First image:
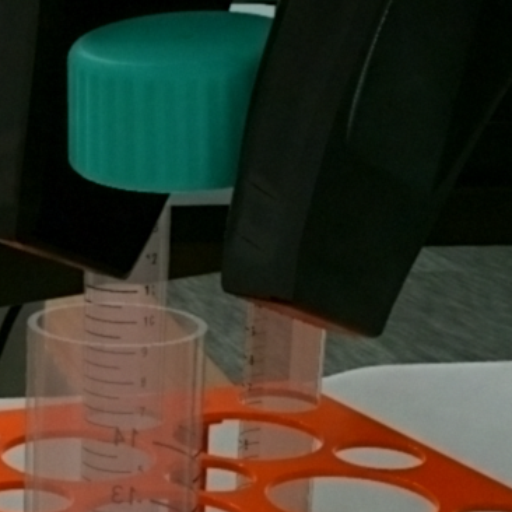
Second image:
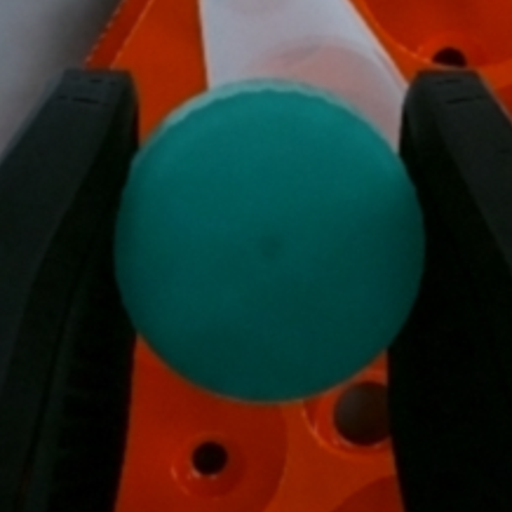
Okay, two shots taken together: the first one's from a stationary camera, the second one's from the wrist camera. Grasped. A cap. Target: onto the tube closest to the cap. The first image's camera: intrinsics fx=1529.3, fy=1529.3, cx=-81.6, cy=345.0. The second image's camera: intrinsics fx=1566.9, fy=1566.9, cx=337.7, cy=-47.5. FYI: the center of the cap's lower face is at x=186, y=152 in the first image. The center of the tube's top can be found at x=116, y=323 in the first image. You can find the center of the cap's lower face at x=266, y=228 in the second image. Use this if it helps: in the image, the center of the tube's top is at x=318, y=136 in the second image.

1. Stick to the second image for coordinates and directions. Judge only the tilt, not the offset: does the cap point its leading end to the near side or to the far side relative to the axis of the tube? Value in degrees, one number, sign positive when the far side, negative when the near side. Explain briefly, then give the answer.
Leading end at x=266, y=228
10 mm back along its center line: x=270, y=246
If it were straight, that would be at x=276, y=276
The difference has a component of 29.1 px to the near side
At about 14.8 px/mm, that's 29.1 / 14.8 = 2.0 mm
Its tail end leans asin(2.0 / 10) = 12° that way, so its leading end points to the far side
Final answer: 12
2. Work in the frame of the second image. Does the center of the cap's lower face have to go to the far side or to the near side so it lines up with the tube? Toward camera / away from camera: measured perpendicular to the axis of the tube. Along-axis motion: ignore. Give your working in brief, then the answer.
The second image: leading end at x=266, y=228, tube at x=318, y=136
The first image: leading end at x=186, y=152, tube at x=116, y=323
Let g be the gap along the axis, d the offset away from the second image's camera, and s the offset to the right in the second image
s ≈ -5.8 mm
In the second image it looks 4.7 mm out along the axis: 0.27 g + 0.96 d + 0.08 s = 4.7
In the first image it looks 15.6 mm out along the axis: 0.97 g + 0.24 d + 0.07 s = 15.6
Solving: g = 16.3 mm, d = 0.8 mm
Final answer: near side
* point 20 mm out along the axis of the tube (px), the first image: x=124, y=109
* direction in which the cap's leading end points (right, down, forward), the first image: [0.10, 0.90, 0.42]
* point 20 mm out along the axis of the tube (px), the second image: x=347, y=210
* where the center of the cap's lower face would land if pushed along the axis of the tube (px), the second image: x=252, y=165
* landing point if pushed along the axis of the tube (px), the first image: x=178, y=328
